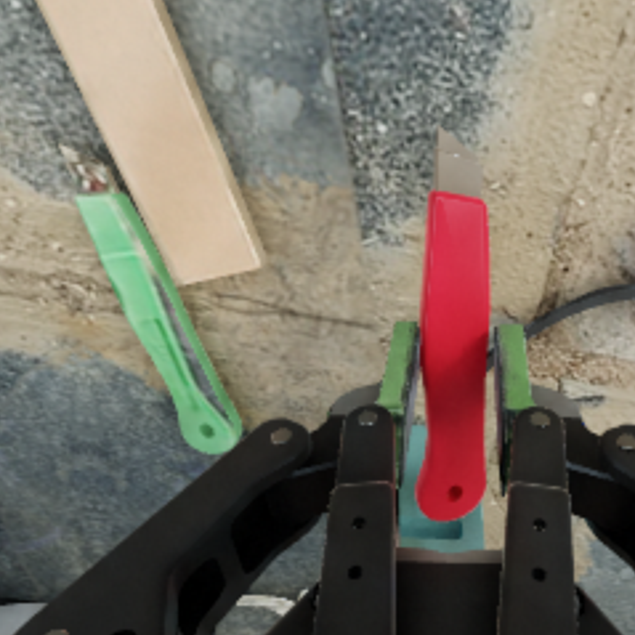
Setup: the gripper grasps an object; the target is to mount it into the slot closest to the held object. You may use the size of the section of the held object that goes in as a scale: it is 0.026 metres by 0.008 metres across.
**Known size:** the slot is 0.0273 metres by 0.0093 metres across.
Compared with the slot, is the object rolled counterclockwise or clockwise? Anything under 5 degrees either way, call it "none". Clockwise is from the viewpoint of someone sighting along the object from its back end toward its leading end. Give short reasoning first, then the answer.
Across its leading end, its midline runs from (435, 518) to (465, 510)
Matched to the slot, that would run from (434, 514) to (466, 514)
So it's rolled about 19° counterclockwise
Answer: Counterclockwise
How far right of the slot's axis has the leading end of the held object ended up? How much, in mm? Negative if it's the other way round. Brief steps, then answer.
Leading end at (450, 514), slot at (426, 527)
Gap along the axis ≈ 7.6 mm
Pushed straight in, it lands at (448, 529)
Its miss has a component of 22.2 px right
Scale that way ≈ 2.65 px/mm
Offset = 22.2 / 2.65 = 8.4 mm
Answer: 8.4
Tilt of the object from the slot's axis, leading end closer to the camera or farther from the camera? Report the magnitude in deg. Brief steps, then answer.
If it were straight, the object would be seen about 42° from end-on
It's seen about 42° from end-on
Its back end leans 42 - 42 = 0°
Answer: 0 degrees
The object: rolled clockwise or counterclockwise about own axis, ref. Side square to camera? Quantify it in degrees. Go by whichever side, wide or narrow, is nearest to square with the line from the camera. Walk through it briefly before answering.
Across its leading end, its midline runs from (435, 518) to (465, 510)
Square to the camera, that would run from (434, 514) to (466, 514)
So it's rolled about 19° counterclockwise
Answer: 19 degrees counterclockwise
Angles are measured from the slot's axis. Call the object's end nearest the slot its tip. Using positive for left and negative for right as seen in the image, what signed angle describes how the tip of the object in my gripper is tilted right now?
-4°
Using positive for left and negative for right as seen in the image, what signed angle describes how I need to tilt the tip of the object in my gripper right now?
4°
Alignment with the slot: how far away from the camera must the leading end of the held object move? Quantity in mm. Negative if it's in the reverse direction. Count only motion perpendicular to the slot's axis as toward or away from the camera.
-0.5
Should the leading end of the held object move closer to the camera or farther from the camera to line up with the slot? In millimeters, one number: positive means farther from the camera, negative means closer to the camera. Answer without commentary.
-0.5
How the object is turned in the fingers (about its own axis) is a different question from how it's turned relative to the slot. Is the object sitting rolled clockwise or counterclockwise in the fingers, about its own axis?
Counterclockwise
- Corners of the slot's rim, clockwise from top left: (391, 515), (462, 519), (462, 540), (388, 536)
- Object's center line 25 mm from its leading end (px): (451, 462)
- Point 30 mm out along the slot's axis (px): (431, 466)
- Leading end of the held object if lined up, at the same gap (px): (427, 513)
